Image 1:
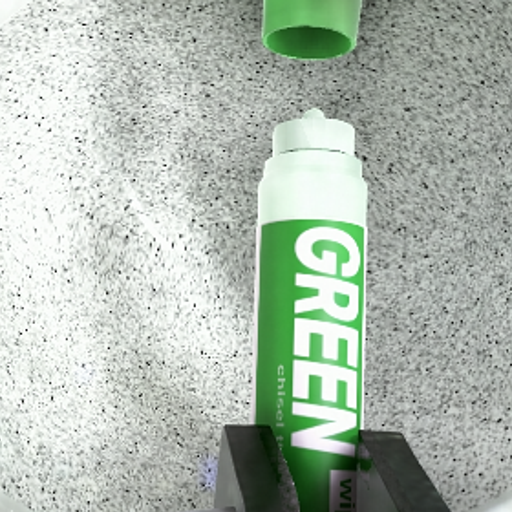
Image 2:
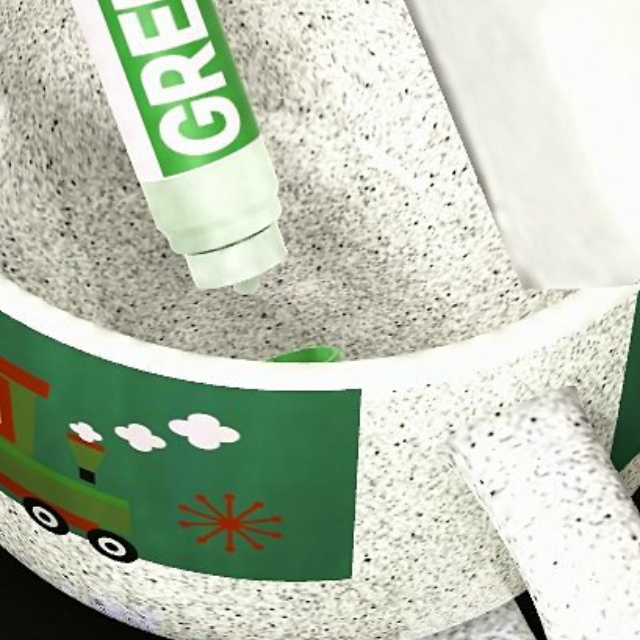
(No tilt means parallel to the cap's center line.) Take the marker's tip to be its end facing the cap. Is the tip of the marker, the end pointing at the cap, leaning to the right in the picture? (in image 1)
No

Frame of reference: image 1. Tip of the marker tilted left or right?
Left

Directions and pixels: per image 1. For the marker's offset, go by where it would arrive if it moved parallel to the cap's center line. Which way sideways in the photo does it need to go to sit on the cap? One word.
left

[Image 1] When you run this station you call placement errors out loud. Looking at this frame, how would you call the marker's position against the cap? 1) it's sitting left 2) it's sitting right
2

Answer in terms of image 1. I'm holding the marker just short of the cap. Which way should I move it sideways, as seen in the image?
Left.
